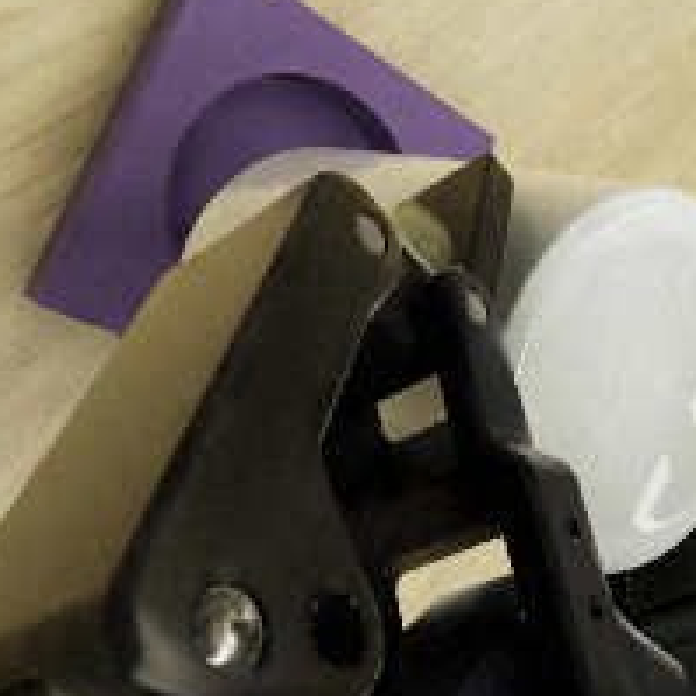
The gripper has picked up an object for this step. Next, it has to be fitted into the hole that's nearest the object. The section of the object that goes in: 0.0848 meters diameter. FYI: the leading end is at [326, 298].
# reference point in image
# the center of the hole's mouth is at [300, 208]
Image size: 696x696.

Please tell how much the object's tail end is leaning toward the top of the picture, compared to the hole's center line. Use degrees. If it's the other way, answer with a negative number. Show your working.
Leading end at [326, 298]
50 mm back along its center line: [418, 322]
If it were straight, that would be at [417, 323]
The difference has a component of 1.1 px toward the top of the picture
At about 4.12 px/mm, that's 1.1 / 4.12 = 0.3 mm
Its tail end leans asin(0.3 / 50) = 0° that way
Answer: 0
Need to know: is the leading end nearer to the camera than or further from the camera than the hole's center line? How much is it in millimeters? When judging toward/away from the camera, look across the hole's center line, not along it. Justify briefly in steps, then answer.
Leading end at [326, 298], hole at [300, 208]
Gap along the axis ≈ 47.8 mm
Pushed straight in, it lands at [262, 279]
Its miss has a component of 24.3 px nearer to the camera
Scale that way ≈ 2.92 px/mm
Offset = 24.3 / 2.92 = 8.3 mm
Answer: Nearer, 8.3 mm
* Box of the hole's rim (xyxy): [165, 73, 411, 334]
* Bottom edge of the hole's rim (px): [277, 334]
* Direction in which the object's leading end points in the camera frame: [-0.64, -0.16, 0.75]
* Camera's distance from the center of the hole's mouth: 30.0 cm
